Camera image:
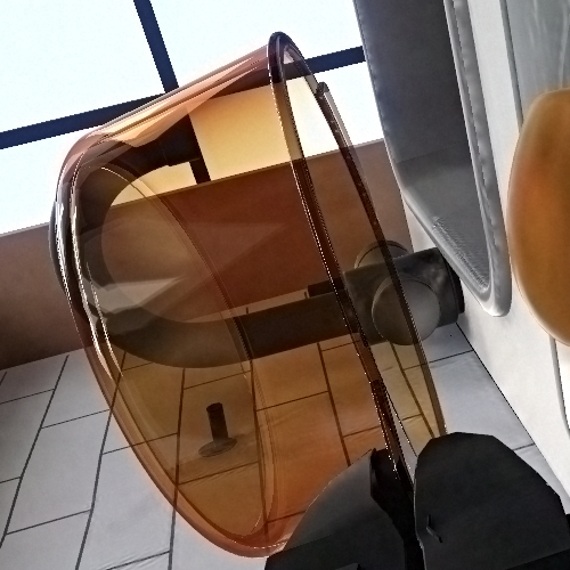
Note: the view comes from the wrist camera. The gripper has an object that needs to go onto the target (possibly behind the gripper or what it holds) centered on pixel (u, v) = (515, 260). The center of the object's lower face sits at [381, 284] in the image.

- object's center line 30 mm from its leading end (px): [224, 341]
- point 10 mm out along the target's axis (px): [463, 275]
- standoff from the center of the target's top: 25.0 mm
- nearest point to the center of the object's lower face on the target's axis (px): [383, 296]
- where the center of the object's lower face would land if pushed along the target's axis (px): [516, 248]
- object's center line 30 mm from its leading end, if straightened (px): [213, 330]
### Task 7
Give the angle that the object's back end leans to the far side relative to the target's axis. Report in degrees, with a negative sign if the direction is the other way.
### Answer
10.0
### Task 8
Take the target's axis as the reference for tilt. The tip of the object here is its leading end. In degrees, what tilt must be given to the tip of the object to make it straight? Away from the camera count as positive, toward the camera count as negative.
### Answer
+10.0°
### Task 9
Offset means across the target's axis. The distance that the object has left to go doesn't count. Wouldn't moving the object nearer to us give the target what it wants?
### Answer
No
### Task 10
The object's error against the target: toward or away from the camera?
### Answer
Toward
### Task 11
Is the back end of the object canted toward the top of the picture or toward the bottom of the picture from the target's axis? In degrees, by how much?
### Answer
down, 4.5°
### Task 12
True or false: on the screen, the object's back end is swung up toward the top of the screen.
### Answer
False
